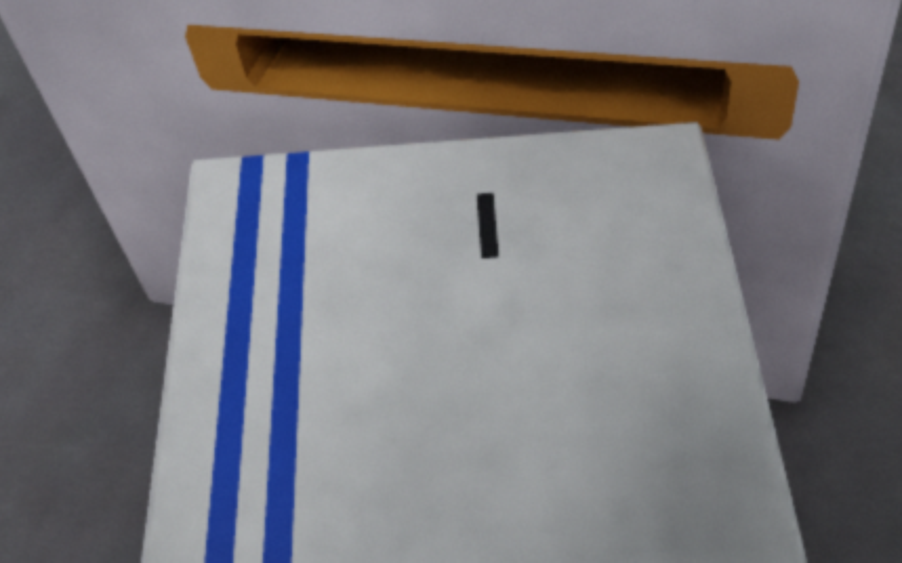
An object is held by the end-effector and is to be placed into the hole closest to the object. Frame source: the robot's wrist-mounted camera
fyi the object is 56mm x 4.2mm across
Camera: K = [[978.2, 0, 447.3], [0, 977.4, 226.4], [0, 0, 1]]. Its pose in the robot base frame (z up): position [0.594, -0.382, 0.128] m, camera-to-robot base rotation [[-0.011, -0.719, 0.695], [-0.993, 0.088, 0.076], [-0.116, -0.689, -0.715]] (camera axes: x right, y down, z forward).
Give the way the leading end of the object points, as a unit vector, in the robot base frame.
[0.98, 0.01, 0.18]

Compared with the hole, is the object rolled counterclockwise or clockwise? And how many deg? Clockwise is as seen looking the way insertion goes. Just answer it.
clockwise, 4°

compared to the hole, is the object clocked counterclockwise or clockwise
clockwise

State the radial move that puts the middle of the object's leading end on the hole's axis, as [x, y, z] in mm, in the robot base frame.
[0.2, 0.5, 0.1]

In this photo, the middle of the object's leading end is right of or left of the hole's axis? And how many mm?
right, 0.5 mm

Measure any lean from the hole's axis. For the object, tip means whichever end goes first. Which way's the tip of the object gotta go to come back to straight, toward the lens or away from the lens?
Away

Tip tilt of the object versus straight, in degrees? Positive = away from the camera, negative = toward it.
-3°

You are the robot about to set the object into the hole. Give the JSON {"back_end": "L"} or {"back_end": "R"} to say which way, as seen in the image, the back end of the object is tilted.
{"back_end": "R"}

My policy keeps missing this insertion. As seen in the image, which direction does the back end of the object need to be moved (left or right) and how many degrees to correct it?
Left, 20 degrees
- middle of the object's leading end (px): [444, 148]
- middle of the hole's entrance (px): [468, 79]
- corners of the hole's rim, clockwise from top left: [232, 33], [732, 69], [725, 128], [249, 87]
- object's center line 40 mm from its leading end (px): [464, 504]
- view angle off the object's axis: 52°
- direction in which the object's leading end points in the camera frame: [-0.04, -0.83, 0.55]
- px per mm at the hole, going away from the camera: 6.4
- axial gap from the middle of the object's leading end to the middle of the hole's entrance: 12.3 mm
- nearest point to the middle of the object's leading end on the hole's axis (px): [440, 147]
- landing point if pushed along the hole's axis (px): [472, 80]
